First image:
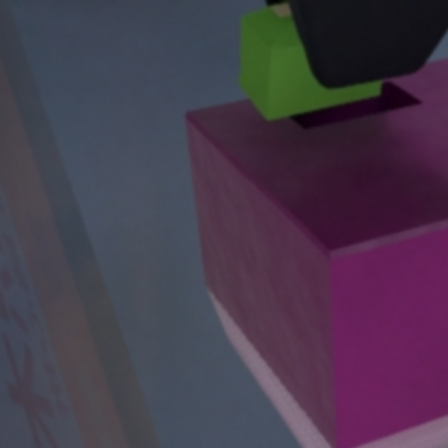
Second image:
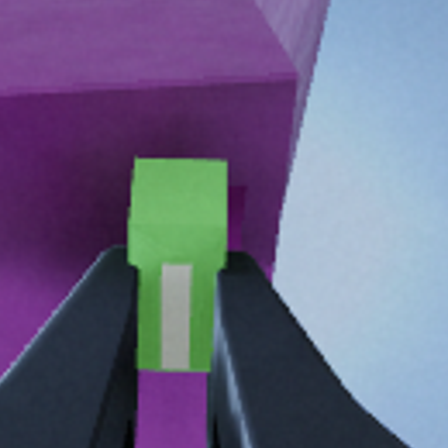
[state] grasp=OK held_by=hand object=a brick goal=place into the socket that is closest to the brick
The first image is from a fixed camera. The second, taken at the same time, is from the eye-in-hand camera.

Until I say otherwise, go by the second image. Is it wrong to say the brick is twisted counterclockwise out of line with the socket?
No
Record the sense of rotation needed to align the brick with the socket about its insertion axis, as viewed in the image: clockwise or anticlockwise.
clockwise
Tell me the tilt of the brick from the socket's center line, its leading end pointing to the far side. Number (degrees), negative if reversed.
4
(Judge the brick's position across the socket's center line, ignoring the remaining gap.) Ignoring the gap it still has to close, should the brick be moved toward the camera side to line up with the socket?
No
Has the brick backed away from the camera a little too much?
No
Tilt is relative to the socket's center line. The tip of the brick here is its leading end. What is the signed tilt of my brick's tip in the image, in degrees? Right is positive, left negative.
13°
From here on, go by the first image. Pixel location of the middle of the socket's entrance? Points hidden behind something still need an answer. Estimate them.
(349, 104)
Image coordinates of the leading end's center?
(310, 90)
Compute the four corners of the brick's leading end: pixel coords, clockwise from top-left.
(239, 86), (349, 62), (379, 95), (267, 120)
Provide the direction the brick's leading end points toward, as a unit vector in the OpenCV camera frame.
[-0.11, 0.66, 0.74]
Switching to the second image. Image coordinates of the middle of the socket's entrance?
(191, 264)
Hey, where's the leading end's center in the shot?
(179, 233)
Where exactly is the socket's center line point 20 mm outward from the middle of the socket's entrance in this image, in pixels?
(244, 404)
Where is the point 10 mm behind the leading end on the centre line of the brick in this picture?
(176, 304)
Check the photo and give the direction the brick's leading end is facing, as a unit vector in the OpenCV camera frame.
[-0.02, -0.50, 0.87]
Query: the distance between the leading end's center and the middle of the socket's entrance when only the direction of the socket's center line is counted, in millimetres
4.0 mm
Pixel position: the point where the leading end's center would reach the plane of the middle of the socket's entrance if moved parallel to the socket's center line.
(169, 208)
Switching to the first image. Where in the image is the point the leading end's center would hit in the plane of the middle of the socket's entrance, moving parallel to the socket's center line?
(311, 120)
